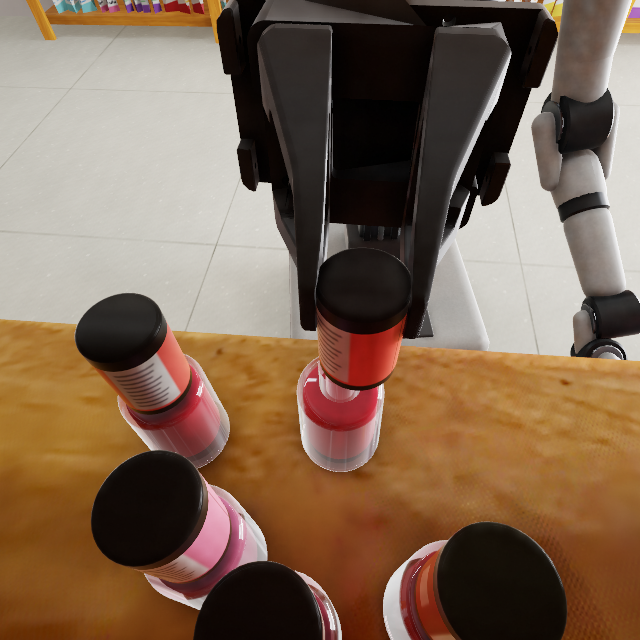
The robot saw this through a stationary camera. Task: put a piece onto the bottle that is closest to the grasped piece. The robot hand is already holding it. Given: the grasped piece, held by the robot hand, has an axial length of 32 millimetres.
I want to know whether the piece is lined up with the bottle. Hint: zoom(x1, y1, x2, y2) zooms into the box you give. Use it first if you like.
zoom(240, 230, 430, 420)
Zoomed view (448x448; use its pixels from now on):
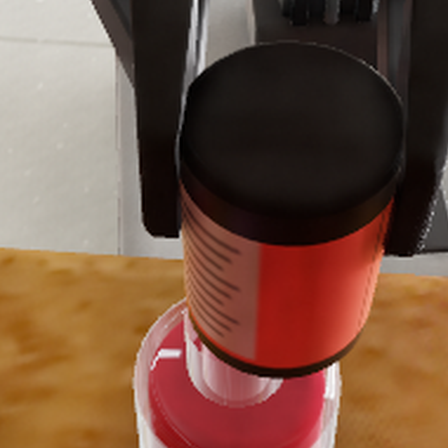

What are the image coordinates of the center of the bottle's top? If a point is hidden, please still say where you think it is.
x=237, y=317

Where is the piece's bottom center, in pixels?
x=277, y=297

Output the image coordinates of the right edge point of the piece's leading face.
x=369, y=301

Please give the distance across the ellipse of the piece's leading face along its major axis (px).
183

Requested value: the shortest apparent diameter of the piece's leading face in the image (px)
154

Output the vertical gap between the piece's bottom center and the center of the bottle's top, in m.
0.005

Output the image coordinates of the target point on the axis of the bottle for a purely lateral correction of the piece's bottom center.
x=237, y=295

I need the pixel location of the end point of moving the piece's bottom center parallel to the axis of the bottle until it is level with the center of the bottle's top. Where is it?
x=275, y=319
